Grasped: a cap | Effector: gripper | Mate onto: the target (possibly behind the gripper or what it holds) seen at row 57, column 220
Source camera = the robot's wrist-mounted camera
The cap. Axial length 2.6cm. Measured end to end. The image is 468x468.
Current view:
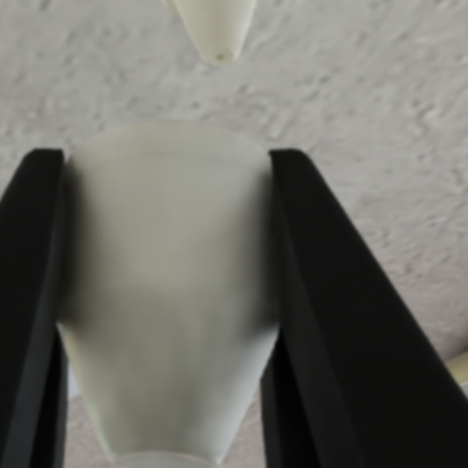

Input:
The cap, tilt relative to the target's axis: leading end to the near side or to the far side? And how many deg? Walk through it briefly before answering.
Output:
Leading end at (170, 177)
20 mm back along its center line: (165, 391)
If it were straight, that would be at (185, 385)
The difference has a component of 5.8 px to the far side
At about 4.93 px/mm, that's 5.8 / 4.93 = 1.2 mm
Its rear end leans asin(1.2 / 20) = 3° that way, so its leading end points to the near side
=> Near side, 3 degrees
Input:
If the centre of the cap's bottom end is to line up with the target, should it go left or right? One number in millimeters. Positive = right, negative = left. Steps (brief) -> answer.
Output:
Leading end at (170, 177), target at (220, 57)
Gap along the axis ≈ 15.6 mm
Pushed straight on, it lands at (161, 48)
Its miss has a component of 58.0 px left
Scale that way ≈ 10.02 px/mm
Offset = 58.0 / 10.02 = 5.8 mm
=> 5.8
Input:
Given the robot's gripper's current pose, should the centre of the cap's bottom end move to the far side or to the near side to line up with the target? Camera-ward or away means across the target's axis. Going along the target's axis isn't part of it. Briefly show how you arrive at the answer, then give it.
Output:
Leading end at (170, 177), target at (220, 57)
Gap along the axis ≈ 15.6 mm
Pushed straight on, it lands at (161, 48)
Its miss has a component of 14.8 px to the near side
Scale that way ≈ 6.59 px/mm
Offset = 14.8 / 6.59 = 2.2 mm
=> Far side
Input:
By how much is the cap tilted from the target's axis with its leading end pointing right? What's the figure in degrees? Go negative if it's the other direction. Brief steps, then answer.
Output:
Leading end at (170, 177)
20 mm back along its center line: (165, 391)
If it were straight, that would be at (185, 385)
The difference has a component of 20.8 px left
At about 12.53 px/mm, that's 20.8 / 12.53 = 1.7 mm
Its rear end leans asin(1.7 / 20) = 5° that way, so its leading end points right
=> 5
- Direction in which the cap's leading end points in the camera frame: [0.05, -0.85, 0.52]
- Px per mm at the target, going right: 10.0
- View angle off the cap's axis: 60 degrees
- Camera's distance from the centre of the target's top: 10.3 cm
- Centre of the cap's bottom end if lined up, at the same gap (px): (235, 185)
